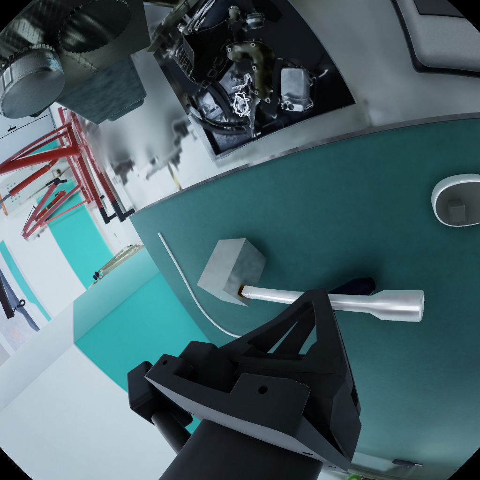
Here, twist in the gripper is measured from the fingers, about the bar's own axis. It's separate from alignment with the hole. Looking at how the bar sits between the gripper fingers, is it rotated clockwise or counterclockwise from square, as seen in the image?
Counterclockwise

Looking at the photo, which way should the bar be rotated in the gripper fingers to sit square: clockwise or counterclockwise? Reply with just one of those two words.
clockwise

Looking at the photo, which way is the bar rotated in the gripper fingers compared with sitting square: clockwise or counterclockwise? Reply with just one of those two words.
counterclockwise

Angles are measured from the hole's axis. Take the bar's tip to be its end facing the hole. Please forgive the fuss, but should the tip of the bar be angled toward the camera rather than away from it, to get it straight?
Yes

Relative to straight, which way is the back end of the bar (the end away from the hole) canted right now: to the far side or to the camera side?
Camera side
